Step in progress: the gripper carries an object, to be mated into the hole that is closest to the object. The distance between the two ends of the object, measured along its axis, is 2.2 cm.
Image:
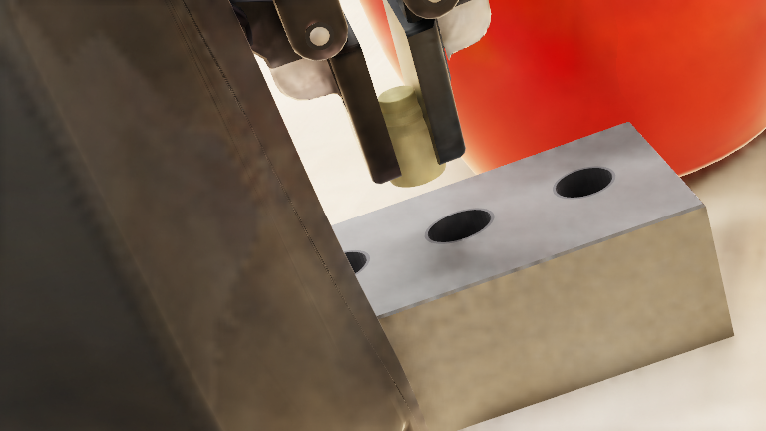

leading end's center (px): [418, 174]
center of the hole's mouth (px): [459, 225]
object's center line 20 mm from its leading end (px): [397, 100]
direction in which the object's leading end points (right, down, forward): [0.25, 0.80, 0.54]
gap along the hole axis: 12.5 mm
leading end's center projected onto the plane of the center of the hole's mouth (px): [433, 219]
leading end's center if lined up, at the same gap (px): [443, 179]

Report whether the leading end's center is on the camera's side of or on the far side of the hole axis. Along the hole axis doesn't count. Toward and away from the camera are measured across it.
far side

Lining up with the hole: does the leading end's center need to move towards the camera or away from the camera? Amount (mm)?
towards, 7.5 mm

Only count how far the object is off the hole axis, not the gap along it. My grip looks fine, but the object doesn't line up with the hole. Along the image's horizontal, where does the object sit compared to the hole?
To the left of it.

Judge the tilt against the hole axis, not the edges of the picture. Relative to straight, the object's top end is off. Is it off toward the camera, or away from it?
toward

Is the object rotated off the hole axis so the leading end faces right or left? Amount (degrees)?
left, 3°

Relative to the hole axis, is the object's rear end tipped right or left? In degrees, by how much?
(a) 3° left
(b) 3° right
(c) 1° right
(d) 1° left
b
